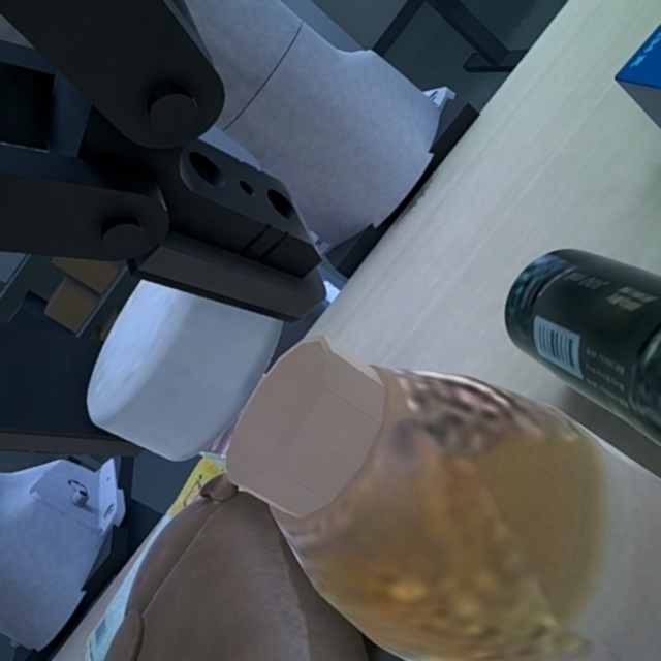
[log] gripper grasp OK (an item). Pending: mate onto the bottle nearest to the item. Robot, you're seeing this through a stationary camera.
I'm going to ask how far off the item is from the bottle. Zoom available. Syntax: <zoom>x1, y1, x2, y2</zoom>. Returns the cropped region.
<zoom>100, 210, 440, 550</zoom>
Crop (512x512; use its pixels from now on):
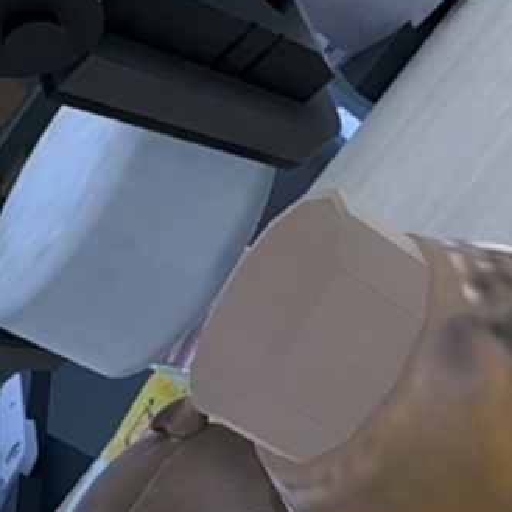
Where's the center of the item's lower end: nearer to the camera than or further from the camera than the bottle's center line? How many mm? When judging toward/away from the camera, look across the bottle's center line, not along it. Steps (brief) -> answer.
Leading end at (184, 232), bottle at (264, 295)
Gap along the axis ≈ 13.8 mm
Pushed straight on, it lands at (272, 288)
Its miss has a component of 3.2 px nearer to the camera
Scale that way ≈ 2.89 px/mm
Offset = 3.2 / 2.89 = 1.1 mm
=> Nearer, 1.1 mm
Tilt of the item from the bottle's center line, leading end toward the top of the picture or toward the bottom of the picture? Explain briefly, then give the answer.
Leading end at (184, 232)
10 mm back along its center line: (115, 193)
If it were straight, that would be at (116, 189)
The difference has a component of 4.5 px toward the bottom of the picture
At about 8.45 px/mm, that's 4.5 / 8.45 = 0.5 mm
Its tail end leans asin(0.5 / 10) = 3° that way, so its leading end points toward the top of the picture
=> Up
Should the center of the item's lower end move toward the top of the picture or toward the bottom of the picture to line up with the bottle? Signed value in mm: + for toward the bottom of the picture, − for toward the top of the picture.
1.4
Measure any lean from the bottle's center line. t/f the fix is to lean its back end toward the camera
false
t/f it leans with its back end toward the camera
true
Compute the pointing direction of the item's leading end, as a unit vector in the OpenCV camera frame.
[0.76, 0.48, 0.45]
